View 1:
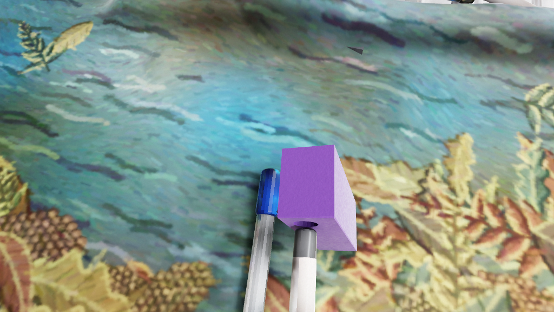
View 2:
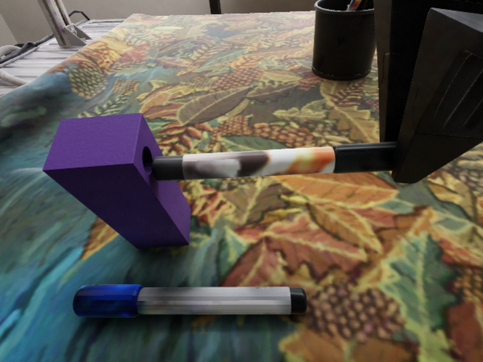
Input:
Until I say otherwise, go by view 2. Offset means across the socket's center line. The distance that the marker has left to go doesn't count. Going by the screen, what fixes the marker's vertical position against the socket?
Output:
Bring it higher

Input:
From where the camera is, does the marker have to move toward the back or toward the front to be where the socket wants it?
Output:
front
